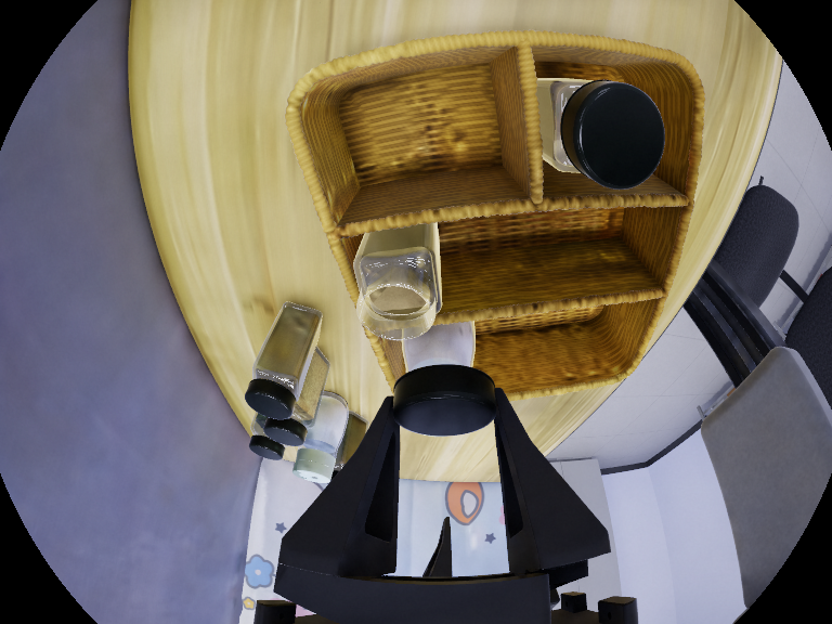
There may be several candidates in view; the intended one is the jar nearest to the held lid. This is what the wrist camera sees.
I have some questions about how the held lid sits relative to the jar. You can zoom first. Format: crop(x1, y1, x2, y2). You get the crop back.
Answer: crop(340, 220, 590, 470)
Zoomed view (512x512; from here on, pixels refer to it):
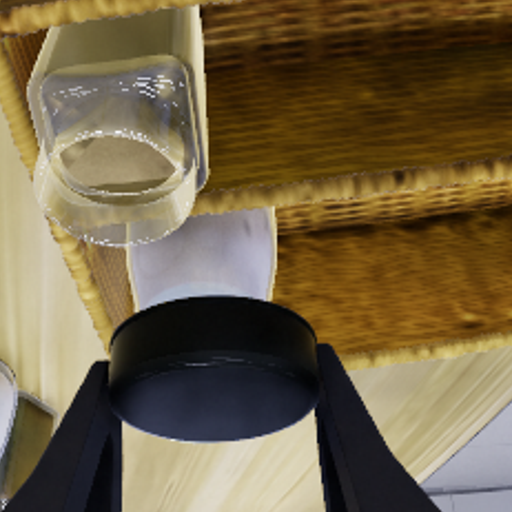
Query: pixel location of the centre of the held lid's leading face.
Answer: (213, 350)
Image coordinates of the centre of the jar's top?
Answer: (113, 193)
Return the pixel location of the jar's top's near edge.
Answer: (111, 125)
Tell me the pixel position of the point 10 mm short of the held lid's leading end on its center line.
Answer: (214, 393)
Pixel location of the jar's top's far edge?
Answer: (115, 250)
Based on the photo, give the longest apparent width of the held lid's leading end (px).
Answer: 207
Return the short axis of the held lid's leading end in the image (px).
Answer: 99
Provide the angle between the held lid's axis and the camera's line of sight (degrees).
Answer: 62
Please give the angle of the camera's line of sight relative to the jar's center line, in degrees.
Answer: 42
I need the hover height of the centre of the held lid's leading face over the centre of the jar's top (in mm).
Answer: 32
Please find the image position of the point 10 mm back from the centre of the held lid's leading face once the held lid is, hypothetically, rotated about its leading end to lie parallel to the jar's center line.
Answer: (214, 391)
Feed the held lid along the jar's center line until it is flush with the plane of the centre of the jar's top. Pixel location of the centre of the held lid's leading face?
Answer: (210, 240)
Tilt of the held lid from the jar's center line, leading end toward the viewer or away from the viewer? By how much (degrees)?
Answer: 6° toward
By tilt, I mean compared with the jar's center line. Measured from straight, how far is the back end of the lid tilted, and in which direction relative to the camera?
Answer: 6°, away from the camera
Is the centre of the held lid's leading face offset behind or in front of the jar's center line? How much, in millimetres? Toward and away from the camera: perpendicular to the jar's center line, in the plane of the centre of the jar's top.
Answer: 14 mm behind
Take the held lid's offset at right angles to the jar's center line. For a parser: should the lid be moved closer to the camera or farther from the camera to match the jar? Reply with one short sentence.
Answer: It should be moved closer to the camera.
